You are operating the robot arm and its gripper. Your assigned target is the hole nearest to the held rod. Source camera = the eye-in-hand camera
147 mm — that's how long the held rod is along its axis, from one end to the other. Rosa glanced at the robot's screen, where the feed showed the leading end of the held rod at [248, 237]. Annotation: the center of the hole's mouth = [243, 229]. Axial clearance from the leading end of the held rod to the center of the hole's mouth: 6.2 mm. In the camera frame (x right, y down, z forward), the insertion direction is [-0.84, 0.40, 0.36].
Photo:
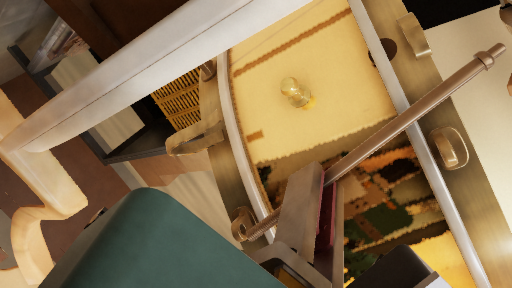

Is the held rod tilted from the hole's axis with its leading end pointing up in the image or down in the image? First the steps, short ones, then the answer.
Leading end at [248, 237]
50 mm back along its center line: [320, 183]
If it were straight, that would be at [333, 206]
The difference has a component of 26.2 px up in the image
At about 2.07 px/mm, that's 26.2 / 2.07 = 12.7 mm
Its back end leans asin(12.7 / 50) = 15° that way, so its leading end points down in the image
Final answer: Down
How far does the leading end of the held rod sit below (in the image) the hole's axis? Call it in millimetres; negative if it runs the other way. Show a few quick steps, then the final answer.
Leading end at [248, 237], hole at [243, 229]
Gap along the axis ≈ 6.2 mm
Pushed straight in, it lands at [239, 240]
Its miss has a component of 9.3 px down in the image
Scale that way ≈ 1.83 px/mm
Offset = 9.3 / 1.83 = 5.1 mm
Final answer: 5.1
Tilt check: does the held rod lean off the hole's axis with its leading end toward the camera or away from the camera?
Away
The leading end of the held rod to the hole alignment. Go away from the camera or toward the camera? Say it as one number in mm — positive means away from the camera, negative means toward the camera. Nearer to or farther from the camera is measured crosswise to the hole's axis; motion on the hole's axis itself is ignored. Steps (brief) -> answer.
Leading end at [248, 237], hole at [243, 229]
Gap along the axis ≈ 6.2 mm
Pushed straight in, it lands at [239, 240]
Its miss has a component of 7.5 px toward the camera
Scale that way ≈ 0.86 px/mm
Offset = 7.5 / 0.86 = 8.7 mm
Final answer: 8.7
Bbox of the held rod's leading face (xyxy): [244, 232, 252, 242]
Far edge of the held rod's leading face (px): [251, 236]
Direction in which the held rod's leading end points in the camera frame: [-0.72, 0.62, 0.33]
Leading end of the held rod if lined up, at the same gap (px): [252, 225]
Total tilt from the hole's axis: 15°
